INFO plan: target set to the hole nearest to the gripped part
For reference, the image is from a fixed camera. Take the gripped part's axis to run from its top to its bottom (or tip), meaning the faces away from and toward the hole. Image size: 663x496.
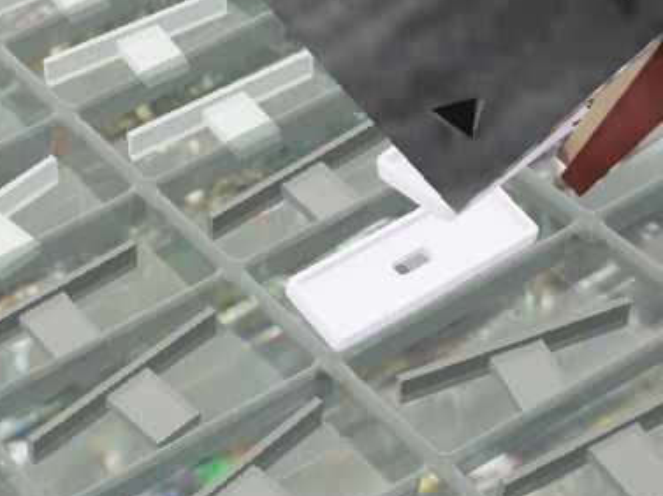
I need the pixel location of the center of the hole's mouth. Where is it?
(517, 334)

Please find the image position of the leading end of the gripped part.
(519, 119)

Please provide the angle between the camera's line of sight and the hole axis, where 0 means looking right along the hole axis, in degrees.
45

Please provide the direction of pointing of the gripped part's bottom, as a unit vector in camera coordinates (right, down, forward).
[0.19, 0.68, 0.71]

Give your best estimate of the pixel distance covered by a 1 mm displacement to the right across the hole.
7.9

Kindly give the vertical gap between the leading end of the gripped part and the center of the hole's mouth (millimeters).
37

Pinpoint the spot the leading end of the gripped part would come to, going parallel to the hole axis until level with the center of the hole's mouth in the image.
(521, 336)

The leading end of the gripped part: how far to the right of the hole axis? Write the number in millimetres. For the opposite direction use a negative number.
0

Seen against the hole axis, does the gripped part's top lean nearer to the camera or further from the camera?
Nearer

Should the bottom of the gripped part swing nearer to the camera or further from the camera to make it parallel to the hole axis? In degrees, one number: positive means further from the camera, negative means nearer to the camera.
-6

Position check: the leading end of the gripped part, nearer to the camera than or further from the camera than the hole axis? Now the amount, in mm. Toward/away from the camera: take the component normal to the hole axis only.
0 mm

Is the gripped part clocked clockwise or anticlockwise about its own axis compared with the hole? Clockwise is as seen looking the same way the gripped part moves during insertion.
Anticlockwise

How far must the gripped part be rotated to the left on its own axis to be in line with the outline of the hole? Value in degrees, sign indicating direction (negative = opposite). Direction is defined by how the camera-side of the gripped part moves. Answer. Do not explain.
+7
